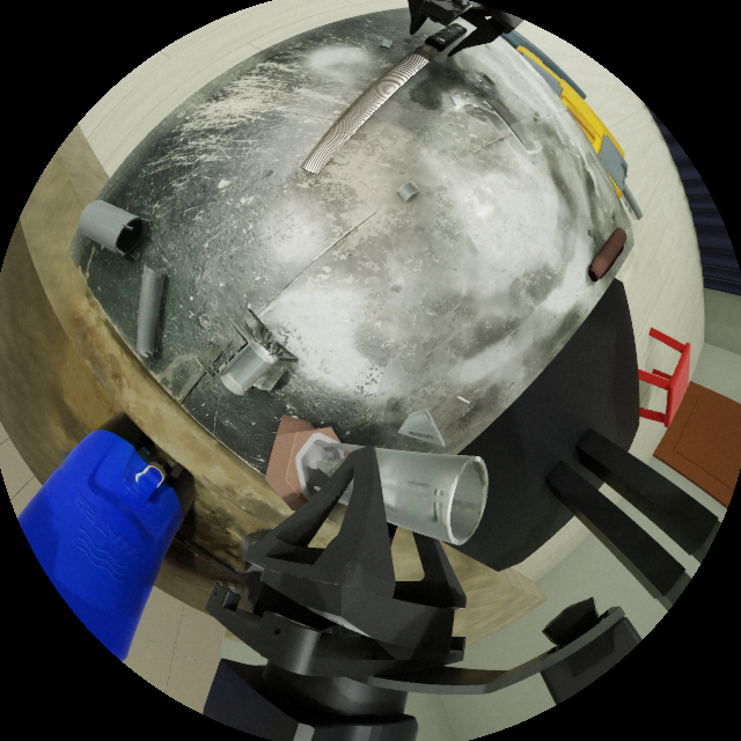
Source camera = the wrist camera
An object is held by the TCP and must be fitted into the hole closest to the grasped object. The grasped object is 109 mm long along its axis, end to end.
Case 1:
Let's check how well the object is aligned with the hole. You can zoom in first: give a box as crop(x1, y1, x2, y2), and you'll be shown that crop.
crop(200, 310, 480, 590)
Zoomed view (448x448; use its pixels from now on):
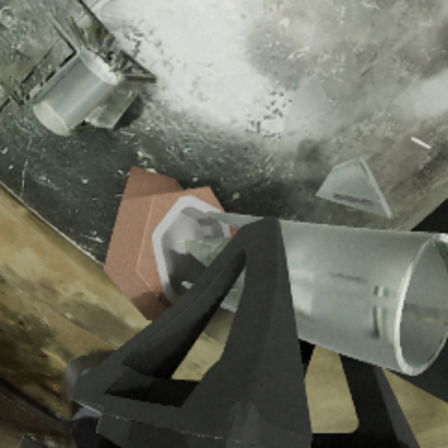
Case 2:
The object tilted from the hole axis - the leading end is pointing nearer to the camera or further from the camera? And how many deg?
further, 13°
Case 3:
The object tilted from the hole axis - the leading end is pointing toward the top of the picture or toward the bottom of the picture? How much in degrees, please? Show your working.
Leading end at [209, 253]
50 mm back along its center line: [283, 274]
If it were straight, that would be at [304, 245]
The difference has a component of 26.1 px toward the bottom of the picture
At about 2.72 px/mm, that's 26.1 / 2.72 = 9.6 mm
Its tail end leans asin(9.6 / 50) = 11° that way, so its leading end points toward the top of the picture
Answer: up, 11°
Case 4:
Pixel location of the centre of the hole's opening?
[196, 253]
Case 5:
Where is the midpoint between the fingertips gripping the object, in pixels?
[297, 254]
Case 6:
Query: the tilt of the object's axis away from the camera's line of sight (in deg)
33°
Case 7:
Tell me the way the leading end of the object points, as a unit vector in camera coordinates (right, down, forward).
[-0.63, 0.14, 0.76]
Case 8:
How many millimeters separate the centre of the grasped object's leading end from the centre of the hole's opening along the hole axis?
8.1 mm
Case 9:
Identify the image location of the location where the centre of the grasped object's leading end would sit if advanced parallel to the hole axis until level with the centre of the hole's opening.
[196, 253]
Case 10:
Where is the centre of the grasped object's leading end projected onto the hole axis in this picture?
[208, 252]
